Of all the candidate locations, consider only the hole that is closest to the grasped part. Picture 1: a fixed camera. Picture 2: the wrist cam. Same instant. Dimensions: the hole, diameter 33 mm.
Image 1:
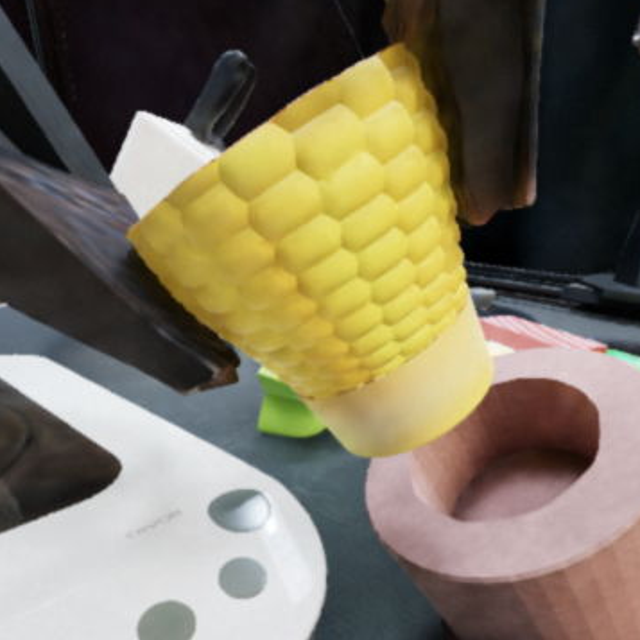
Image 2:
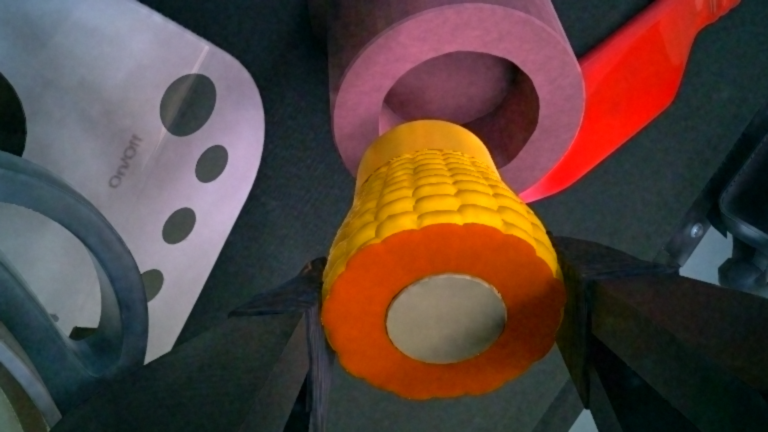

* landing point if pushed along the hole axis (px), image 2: (416,127)
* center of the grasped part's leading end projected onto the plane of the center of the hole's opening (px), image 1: (452,466)

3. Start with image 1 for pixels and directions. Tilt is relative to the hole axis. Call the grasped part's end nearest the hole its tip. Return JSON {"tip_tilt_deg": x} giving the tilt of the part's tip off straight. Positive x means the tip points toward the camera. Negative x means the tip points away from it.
{"tip_tilt_deg": 5}

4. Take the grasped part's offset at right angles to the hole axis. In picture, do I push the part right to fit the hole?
Yes
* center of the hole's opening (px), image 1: (496,441)
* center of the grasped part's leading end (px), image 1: (414,400)
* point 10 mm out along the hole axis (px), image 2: (465,150)

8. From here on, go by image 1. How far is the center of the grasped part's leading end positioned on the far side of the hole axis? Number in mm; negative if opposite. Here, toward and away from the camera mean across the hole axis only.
-0.8

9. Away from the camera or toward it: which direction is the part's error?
Toward the camera.
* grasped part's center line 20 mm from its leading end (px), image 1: (348,288)

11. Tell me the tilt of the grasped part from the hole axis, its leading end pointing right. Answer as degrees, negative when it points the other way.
1

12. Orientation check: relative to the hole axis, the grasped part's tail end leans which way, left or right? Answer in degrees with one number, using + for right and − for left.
-1
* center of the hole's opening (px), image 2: (458,120)
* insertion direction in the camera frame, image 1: [0.47, 0.70, 0.54]
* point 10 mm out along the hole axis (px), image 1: (476,399)
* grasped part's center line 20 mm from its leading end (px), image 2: (434,242)
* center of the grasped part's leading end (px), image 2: (425,177)
